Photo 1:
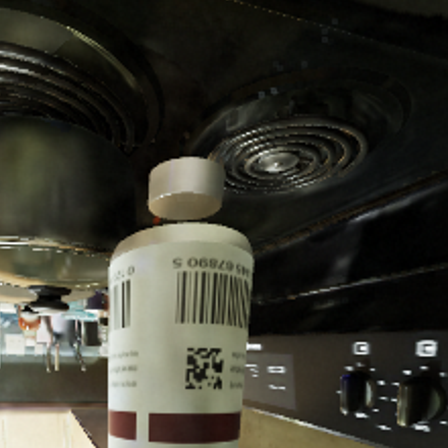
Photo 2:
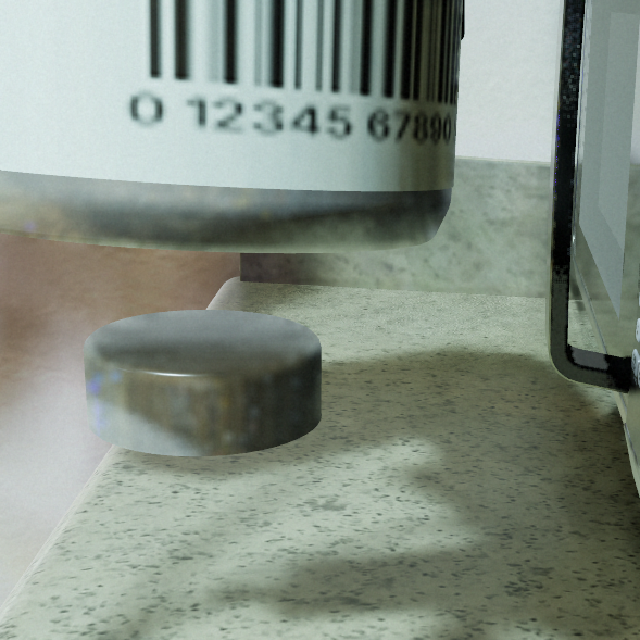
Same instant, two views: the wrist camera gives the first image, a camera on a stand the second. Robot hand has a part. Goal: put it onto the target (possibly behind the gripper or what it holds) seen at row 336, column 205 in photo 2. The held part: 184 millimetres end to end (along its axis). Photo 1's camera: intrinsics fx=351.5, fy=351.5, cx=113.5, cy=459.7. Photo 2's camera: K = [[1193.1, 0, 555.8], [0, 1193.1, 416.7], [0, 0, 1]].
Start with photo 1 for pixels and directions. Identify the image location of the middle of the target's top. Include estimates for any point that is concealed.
(184, 208)
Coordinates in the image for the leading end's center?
(179, 252)
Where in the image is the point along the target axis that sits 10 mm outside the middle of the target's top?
(181, 240)
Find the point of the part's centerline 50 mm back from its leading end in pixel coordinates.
(174, 387)
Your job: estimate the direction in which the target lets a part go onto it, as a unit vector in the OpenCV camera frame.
[0.04, -0.95, -0.30]
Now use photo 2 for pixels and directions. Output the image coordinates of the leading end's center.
(205, 226)
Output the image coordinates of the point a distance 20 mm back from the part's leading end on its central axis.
(205, 32)
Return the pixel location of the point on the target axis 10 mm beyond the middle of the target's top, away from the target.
(203, 250)
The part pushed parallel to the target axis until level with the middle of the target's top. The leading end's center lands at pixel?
(207, 343)
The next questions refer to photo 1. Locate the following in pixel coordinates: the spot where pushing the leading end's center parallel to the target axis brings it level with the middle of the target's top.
(183, 211)
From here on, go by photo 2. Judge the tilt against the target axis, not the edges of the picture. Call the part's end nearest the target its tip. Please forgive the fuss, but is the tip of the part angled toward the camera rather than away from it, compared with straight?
Yes
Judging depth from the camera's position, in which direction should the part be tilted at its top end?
Toward the camera's position
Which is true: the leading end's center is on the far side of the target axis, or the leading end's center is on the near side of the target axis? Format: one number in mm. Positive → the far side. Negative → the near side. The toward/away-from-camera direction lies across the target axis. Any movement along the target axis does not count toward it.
-3
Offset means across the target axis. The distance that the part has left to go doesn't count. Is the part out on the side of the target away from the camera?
No
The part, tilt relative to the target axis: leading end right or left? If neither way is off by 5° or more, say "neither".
neither
